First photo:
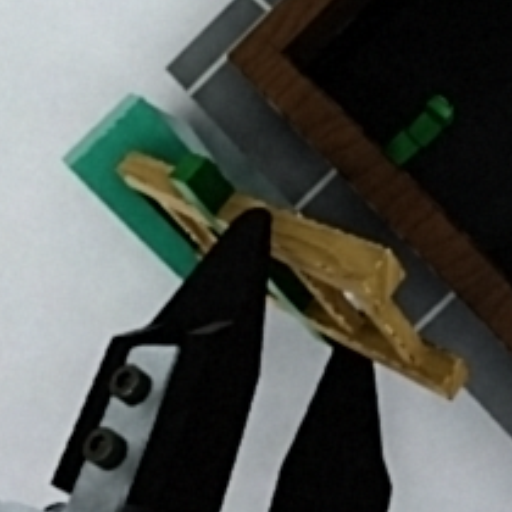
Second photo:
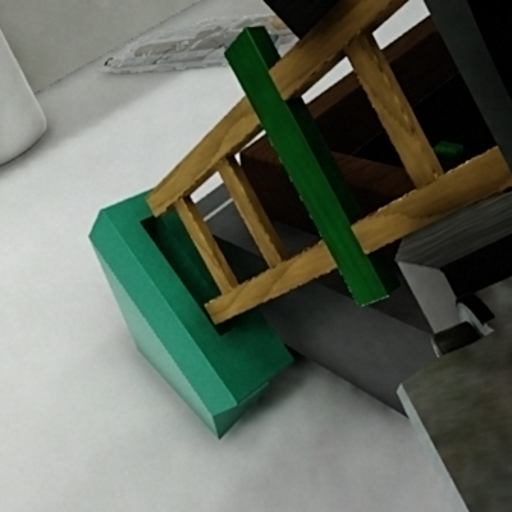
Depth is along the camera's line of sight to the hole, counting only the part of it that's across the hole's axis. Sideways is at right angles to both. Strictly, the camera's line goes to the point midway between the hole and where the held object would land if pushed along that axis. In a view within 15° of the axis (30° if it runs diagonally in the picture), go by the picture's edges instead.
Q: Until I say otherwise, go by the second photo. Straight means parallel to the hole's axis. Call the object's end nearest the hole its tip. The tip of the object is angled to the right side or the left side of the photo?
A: It is angled to the left side.
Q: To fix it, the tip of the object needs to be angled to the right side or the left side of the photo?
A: It needs to be angled to the right side.
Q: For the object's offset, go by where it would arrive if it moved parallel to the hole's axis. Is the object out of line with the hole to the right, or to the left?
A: left
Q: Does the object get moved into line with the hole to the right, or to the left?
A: right
